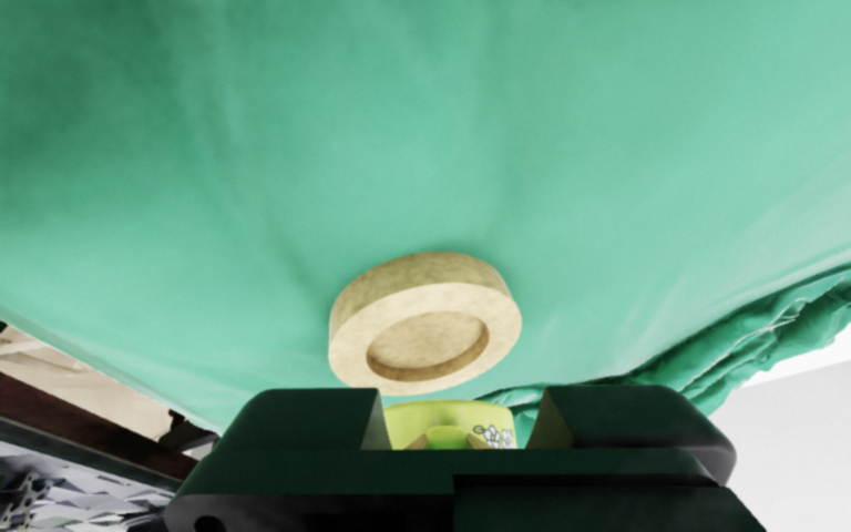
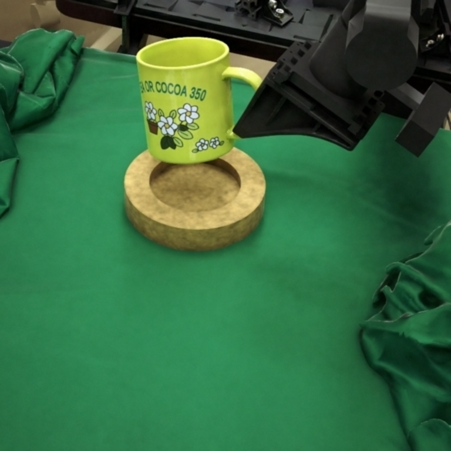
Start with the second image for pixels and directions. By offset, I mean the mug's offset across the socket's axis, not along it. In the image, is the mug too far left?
Yes
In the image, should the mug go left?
No
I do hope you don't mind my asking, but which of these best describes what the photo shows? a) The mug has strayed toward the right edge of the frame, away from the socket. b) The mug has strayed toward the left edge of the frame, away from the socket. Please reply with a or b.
b
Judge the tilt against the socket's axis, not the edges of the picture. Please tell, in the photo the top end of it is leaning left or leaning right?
left
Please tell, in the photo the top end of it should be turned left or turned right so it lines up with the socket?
right
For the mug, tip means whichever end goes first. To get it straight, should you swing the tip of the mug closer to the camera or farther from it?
farther
